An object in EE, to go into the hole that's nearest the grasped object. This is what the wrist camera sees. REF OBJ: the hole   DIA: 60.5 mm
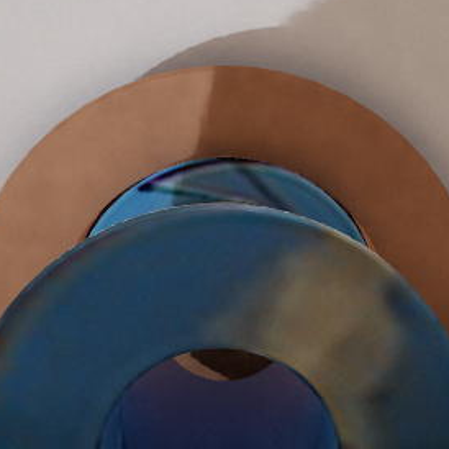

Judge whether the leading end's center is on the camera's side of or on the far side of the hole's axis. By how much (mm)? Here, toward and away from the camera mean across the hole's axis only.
3.3 mm to the camera's side
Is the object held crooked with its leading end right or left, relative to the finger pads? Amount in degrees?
0 degrees
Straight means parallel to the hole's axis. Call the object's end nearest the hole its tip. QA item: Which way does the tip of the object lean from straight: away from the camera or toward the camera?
The tip leans 2° away from the camera.
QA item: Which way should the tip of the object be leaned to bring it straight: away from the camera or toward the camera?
The tip should be leaned 2° toward the camera.
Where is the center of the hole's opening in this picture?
(224, 326)
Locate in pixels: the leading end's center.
(225, 311)
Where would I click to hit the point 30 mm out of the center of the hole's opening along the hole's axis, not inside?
(223, 396)
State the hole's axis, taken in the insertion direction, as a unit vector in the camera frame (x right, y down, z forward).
[-0.02, -0.06, 1.00]
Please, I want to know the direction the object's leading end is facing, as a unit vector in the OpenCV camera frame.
[-0.01, -0.03, 1.00]
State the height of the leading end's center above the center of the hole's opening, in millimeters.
1.9
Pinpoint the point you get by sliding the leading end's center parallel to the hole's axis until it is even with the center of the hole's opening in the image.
(225, 308)
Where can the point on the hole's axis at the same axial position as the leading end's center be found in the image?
(224, 329)
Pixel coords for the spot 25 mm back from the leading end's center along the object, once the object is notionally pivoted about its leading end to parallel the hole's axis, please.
(224, 365)
